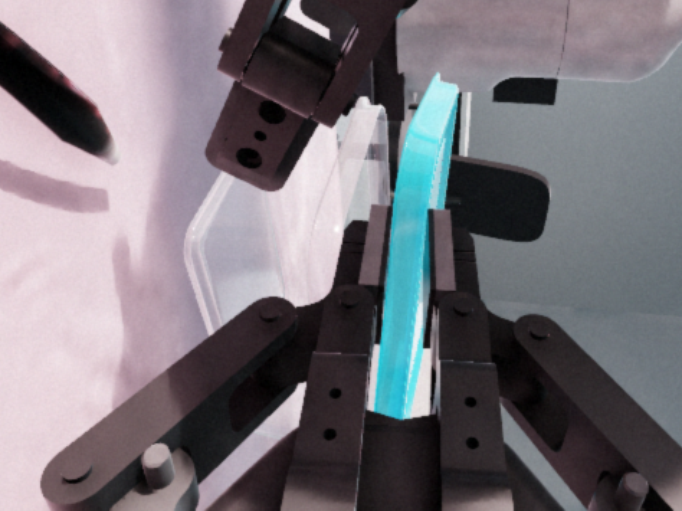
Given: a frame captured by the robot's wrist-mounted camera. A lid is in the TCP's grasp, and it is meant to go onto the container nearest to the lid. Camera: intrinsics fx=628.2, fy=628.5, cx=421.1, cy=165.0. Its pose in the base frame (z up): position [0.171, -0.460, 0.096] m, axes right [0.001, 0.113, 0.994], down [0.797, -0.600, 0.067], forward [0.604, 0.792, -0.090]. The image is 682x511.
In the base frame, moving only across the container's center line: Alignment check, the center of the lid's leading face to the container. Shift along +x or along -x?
+x
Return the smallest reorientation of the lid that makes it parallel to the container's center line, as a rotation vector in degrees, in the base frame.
[-2, -4, 0]
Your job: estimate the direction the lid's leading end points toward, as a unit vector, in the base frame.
[-0.06, 0.04, -1.00]
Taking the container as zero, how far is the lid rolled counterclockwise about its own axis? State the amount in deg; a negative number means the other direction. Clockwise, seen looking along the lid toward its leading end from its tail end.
-16
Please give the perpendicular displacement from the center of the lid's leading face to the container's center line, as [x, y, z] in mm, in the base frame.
[10.0, -2.7, 0.0]
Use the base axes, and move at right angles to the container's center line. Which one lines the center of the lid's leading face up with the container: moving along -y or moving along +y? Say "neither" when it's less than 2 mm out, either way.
-y
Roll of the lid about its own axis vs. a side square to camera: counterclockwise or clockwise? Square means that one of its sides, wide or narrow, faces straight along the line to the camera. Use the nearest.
Counterclockwise
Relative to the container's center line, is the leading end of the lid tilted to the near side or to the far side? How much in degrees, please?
Near side, 1°
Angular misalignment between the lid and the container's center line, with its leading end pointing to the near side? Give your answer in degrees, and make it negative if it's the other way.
1
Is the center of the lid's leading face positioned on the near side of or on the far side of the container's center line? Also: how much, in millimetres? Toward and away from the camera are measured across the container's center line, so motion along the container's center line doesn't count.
Can't tell exactly from this view: somewhere between 10.0 mm to the near side and 6.0 mm to the far side. A closer look or another angle would help.
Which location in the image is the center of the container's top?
(372, 284)
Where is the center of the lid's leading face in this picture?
(405, 266)
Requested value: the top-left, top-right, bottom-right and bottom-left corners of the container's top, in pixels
(385, 86), (394, 300), (359, 481), (331, 256)
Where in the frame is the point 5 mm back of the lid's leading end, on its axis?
(417, 268)
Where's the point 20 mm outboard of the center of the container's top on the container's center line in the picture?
(419, 288)
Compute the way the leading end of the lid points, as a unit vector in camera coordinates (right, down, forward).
[-0.99, -0.14, 0.09]
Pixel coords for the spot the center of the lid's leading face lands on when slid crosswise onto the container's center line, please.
(404, 287)
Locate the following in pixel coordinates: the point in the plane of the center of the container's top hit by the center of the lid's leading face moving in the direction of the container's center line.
(372, 263)
